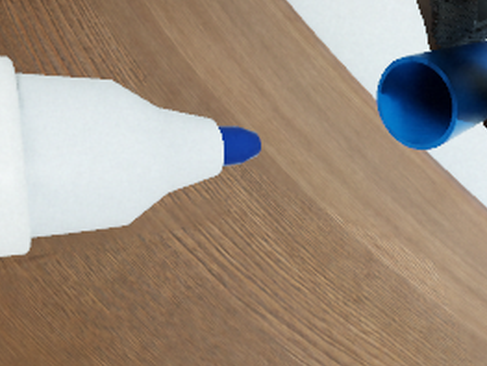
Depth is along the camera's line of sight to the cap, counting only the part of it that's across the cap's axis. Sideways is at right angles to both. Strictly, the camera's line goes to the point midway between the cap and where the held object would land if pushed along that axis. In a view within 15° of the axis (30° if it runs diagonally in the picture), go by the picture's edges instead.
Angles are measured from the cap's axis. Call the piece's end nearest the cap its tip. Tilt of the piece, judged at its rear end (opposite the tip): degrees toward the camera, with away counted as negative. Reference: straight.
-4°
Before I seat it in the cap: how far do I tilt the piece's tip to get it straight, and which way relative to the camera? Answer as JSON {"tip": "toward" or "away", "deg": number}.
{"tip": "away", "deg": 4}
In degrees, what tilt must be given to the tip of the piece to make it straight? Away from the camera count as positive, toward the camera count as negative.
+4°
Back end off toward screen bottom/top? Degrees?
Toward screen top, 10°
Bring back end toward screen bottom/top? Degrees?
Toward screen bottom, 10°
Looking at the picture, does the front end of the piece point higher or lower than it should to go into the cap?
lower
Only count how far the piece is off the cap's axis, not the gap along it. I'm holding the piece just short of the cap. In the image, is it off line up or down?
up
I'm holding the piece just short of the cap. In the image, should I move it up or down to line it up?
down
